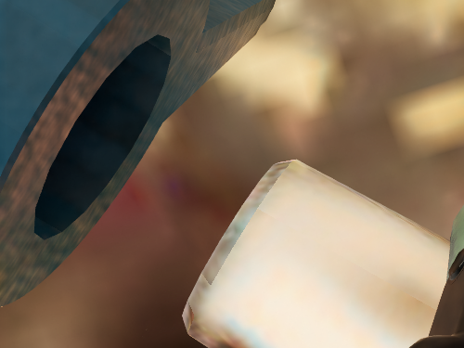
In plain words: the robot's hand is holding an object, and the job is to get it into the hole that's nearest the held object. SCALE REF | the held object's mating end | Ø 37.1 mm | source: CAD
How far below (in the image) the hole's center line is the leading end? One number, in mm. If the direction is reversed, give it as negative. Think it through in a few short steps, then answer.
Leading end at [231, 239], hole at [107, 138]
Gap along the axis ≈ 25.6 mm
Pushed straight in, it lands at [94, 157]
Its miss has a component of 22.9 px down in the image
Scale that way ≈ 6.18 px/mm
Offset = 22.9 / 6.18 = 3.7 mm
Final answer: +3.7
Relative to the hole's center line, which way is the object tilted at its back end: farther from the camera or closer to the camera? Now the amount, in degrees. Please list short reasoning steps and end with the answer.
If it were straight, the object would be seen about 88° from end-on
It's seen about 85° from end-on
Its back end leans 88 - 85 = 3° closer to the camera, so its leading end points farther from the camera
Final answer: 3 degrees closer
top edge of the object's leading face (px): [282, 156]
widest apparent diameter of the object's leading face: 196 px
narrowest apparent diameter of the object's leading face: 19 px
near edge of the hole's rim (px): [77, 118]
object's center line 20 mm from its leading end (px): [335, 301]
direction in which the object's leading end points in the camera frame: [-0.86, -0.51, -0.05]
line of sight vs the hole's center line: 76 degrees
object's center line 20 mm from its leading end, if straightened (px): [334, 301]
